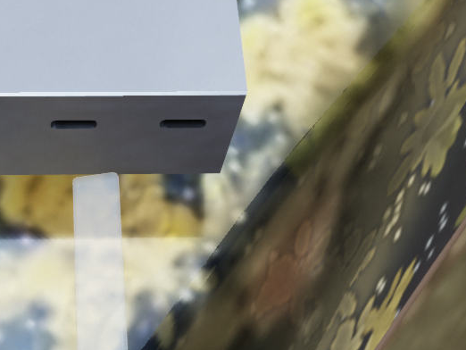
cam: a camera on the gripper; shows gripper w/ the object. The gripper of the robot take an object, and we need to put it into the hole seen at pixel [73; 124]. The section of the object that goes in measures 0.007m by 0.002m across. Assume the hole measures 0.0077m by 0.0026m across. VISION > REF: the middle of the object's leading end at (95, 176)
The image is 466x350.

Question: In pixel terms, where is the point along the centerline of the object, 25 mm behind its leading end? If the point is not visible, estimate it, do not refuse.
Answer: (101, 323)
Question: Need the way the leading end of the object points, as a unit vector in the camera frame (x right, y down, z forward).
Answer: [-0.01, -0.85, 0.53]
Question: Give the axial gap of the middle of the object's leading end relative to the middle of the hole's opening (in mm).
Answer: 14.3 mm
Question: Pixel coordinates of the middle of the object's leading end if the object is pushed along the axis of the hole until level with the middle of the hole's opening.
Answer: (91, 96)
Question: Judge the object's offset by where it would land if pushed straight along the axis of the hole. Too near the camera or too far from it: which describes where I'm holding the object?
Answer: Too near the camera.
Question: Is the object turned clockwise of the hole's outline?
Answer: No.
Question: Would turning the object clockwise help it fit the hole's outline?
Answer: Yes.
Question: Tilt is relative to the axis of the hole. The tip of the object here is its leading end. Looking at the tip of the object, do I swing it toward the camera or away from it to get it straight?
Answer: Toward
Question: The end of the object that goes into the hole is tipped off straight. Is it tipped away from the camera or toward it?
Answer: away
